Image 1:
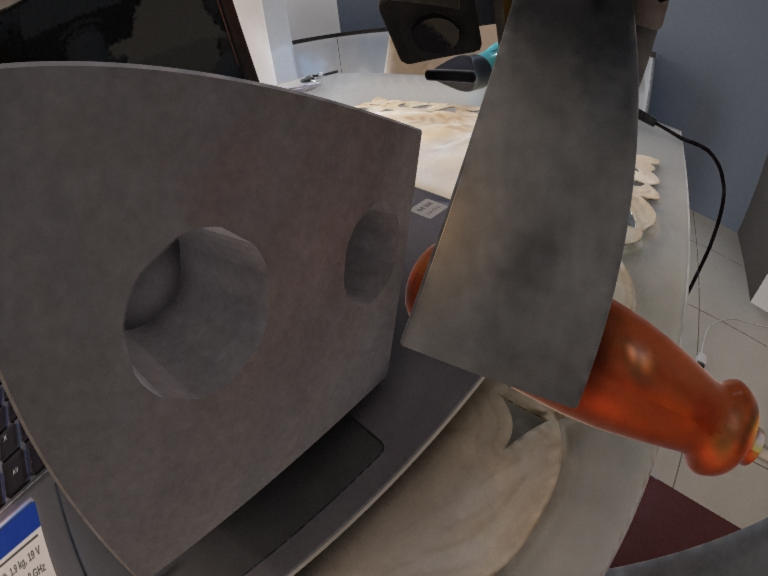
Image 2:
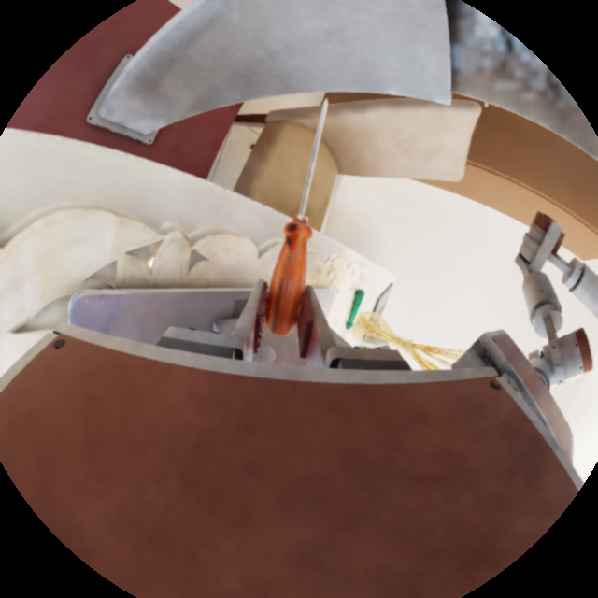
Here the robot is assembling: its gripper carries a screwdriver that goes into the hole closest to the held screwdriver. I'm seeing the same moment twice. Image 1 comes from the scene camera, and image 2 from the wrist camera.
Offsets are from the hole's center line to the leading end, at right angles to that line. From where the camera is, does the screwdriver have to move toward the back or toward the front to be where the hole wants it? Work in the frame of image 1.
back
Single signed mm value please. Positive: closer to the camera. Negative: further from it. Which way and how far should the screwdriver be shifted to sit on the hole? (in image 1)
-12
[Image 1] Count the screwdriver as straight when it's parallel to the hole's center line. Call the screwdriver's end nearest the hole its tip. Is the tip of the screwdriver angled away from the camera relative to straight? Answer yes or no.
yes
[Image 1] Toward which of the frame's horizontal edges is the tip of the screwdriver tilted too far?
Toward the top edge
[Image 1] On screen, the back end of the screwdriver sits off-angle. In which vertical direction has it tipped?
Down
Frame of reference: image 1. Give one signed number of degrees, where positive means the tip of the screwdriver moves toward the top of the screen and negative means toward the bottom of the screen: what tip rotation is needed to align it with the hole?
-9
